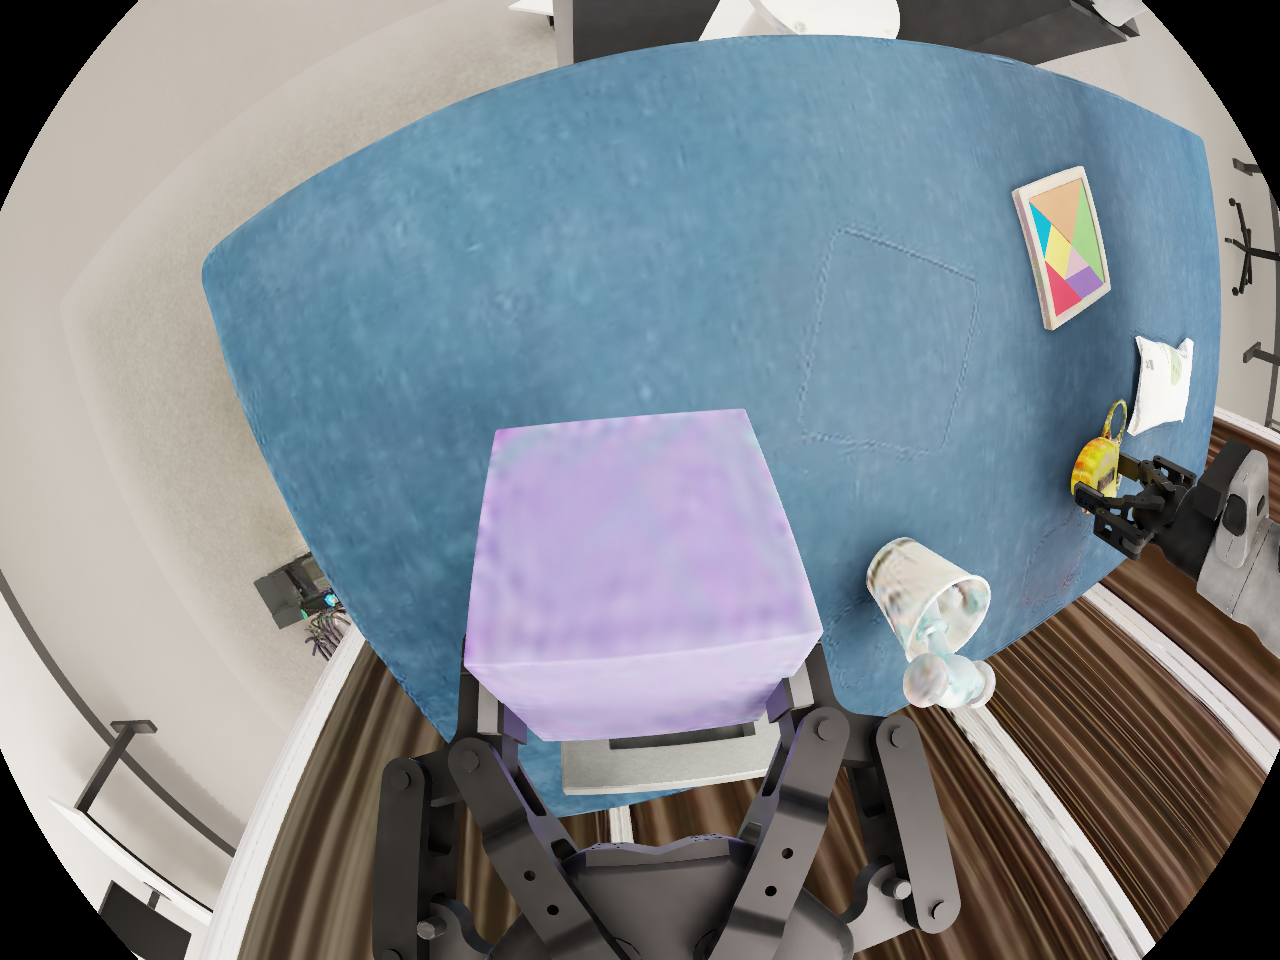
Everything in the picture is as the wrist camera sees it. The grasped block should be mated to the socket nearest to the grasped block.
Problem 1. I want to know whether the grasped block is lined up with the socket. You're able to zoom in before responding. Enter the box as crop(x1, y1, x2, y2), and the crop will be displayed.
crop(340, 400, 860, 920)
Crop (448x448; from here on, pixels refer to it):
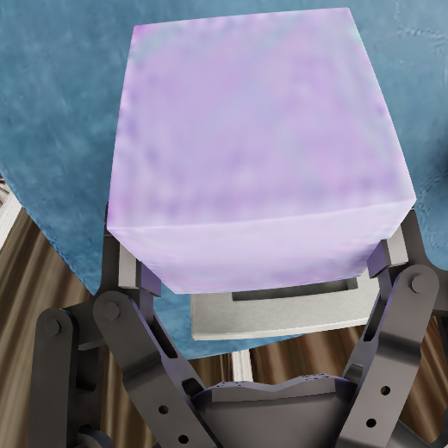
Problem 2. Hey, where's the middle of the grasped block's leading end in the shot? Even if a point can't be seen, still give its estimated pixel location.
(260, 208)
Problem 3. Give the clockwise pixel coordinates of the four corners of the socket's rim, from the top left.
(225, 190), (338, 184), (358, 288), (232, 301)
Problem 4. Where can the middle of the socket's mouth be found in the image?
(290, 240)
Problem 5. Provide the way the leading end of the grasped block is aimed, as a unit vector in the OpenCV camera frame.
[0.05, 0.67, 0.74]
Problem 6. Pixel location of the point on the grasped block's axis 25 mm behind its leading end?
(257, 181)
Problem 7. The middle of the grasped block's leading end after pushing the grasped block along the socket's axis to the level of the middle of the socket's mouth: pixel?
(248, 260)
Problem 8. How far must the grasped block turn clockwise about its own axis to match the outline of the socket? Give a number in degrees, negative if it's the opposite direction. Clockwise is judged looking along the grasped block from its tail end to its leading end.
0
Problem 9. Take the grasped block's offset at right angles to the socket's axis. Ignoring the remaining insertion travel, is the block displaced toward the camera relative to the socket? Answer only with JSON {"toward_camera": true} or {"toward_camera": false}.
{"toward_camera": true}
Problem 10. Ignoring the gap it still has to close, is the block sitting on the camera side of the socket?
Yes
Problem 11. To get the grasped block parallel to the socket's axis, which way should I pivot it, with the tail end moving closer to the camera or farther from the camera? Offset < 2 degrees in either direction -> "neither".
Farther
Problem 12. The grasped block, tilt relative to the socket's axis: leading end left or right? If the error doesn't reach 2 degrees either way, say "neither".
Right
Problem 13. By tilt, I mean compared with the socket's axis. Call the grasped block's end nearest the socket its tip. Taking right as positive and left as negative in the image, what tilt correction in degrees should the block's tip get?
-7°
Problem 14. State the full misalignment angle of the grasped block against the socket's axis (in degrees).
7
